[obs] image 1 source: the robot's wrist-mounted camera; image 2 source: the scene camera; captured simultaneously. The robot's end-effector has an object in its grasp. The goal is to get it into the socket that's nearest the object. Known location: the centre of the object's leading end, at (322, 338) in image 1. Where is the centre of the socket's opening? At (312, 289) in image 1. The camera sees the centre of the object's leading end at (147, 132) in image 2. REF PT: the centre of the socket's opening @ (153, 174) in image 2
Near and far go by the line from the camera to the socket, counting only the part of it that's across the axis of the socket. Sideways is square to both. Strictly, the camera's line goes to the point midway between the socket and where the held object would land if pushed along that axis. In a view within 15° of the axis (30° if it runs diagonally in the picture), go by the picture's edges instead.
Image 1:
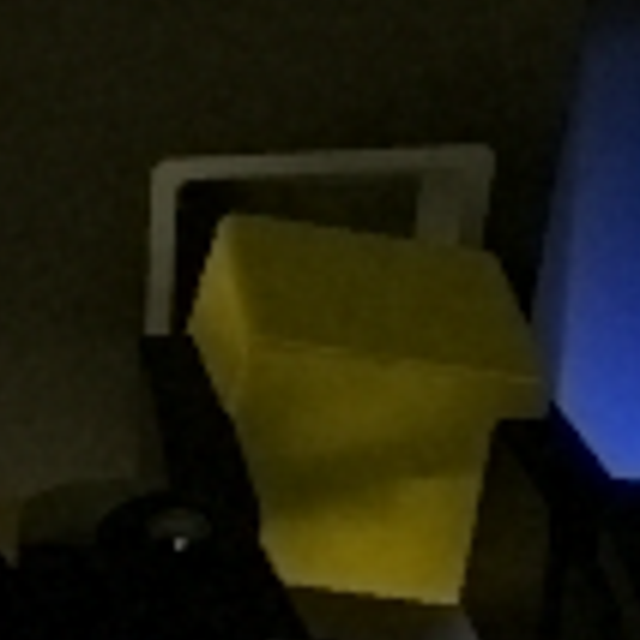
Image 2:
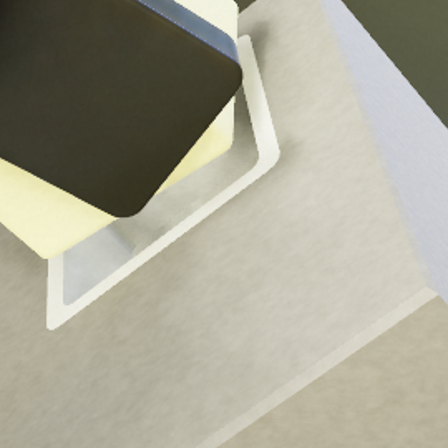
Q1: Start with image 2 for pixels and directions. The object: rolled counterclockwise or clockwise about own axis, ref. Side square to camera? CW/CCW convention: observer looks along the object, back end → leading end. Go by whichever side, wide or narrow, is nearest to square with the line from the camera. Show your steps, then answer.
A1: Across its leading end, its midline runs from (60, 188) to (240, 72)
Square to the camera, that would run from (64, 218) to (230, 47)
So it's rolled about 29° clockwise
Final answer: clockwise
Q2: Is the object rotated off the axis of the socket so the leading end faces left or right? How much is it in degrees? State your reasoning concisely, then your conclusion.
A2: Leading end at (147, 132)
10 mm back along its center line: (88, 75)
If it were straight, that would be at (89, 72)
The difference has a component of 2.5 px left
At about 8.96 px/mm, that's 2.5 / 8.96 = 0.3 mm
Its back end leans asin(0.3 / 10) = 2° that way, so its leading end points right
Final answer: right, 2°
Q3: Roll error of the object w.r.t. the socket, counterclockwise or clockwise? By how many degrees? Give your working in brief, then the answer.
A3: Across its leading end, its midline runs from (60, 188) to (240, 72)
Matched to the socket, that would run from (59, 202) to (239, 60)
So it's rolled about 11° clockwise
Final answer: clockwise, 11°
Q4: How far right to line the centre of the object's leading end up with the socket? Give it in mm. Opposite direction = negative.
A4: -2.9
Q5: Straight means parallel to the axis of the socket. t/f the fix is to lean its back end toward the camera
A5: false
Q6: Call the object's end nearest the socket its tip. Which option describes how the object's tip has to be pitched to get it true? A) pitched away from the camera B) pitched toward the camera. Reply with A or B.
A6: B
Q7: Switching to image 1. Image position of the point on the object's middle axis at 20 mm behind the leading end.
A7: (358, 470)
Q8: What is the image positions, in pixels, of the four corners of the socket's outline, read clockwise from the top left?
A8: (177, 179), (469, 166), (435, 389), (167, 403)
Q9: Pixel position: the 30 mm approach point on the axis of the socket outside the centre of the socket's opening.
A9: (387, 489)
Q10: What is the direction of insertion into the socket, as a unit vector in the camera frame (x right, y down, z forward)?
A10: [-0.06, -0.52, 0.85]
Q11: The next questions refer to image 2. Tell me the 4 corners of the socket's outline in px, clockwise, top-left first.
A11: (63, 183), (234, 50), (261, 162), (63, 310)
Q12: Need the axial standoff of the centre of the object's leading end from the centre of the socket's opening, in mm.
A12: 4.5 mm
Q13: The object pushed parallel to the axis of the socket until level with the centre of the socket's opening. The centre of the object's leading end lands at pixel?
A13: (172, 158)
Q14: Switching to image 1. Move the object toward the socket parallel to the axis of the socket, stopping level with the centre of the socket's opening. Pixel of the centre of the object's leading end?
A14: (312, 312)
